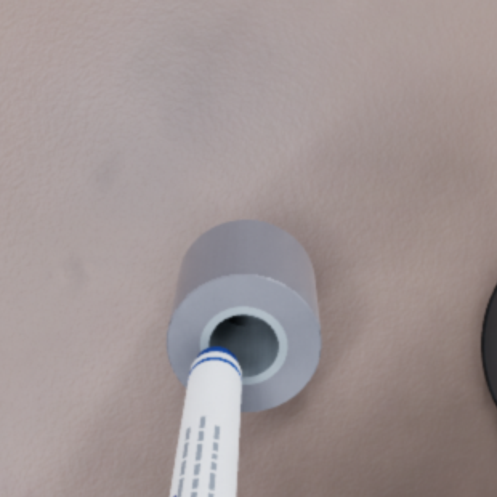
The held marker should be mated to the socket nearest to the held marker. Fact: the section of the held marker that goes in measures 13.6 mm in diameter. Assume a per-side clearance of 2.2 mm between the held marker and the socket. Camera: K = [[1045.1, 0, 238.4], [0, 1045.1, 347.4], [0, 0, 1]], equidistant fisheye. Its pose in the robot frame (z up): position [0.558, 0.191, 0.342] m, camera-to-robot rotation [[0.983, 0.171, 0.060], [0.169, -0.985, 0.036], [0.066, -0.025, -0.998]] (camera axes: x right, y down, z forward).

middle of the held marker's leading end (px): (216, 365)
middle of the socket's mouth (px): (243, 346)
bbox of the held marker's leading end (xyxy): [194, 345, 238, 384]
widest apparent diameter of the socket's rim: 70 px
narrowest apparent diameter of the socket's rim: 62 px
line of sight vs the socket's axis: 27°
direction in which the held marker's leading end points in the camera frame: [0.03, -0.45, 0.89]
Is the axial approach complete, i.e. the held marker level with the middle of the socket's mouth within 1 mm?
yes
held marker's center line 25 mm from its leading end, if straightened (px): (212, 414)
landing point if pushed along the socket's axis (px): (216, 365)
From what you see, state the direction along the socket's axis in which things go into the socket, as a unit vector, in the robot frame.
[0.00, 0.48, -0.88]
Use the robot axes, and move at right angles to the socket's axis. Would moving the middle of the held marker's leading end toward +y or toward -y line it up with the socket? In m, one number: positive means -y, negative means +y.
-0.0059
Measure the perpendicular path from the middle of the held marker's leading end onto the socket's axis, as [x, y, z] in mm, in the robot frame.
[5.9, 5.9, 3.2]
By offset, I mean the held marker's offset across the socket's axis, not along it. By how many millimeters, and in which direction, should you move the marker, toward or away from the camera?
5.9 mm toward the camera
